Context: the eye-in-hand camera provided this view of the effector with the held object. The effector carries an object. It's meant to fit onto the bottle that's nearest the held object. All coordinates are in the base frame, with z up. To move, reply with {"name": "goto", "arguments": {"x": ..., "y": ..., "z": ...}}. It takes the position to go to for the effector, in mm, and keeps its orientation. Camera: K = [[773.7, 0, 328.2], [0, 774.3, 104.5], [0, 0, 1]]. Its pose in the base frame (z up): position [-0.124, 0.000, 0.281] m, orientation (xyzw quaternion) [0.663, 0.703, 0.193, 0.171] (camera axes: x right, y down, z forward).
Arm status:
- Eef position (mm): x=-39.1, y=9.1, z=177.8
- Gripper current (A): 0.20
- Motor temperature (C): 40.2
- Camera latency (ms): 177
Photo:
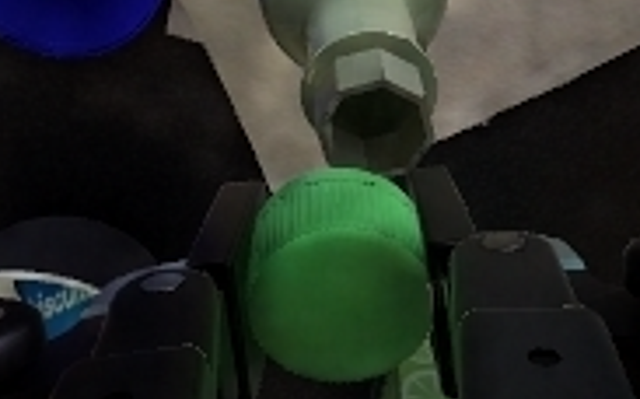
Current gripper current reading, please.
0.20 A

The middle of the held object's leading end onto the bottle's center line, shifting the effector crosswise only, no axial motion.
{"name": "goto", "arguments": {"x": -44.6, "y": 15.8, "z": 177.8}}

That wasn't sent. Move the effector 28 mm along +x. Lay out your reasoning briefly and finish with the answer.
Now at x=-39.1, y=9.1, z=177.8
Move by x=28.0, y=0.0, z=0.0
x: -39.1 + 28.0 = -11.1
y: 9.1 + 0.0 = 9.1
z: 177.8 + 0.0 = 177.8
=> {"name": "goto", "arguments": {"x": -11.1, "y": 9.1, "z": 177.8}}
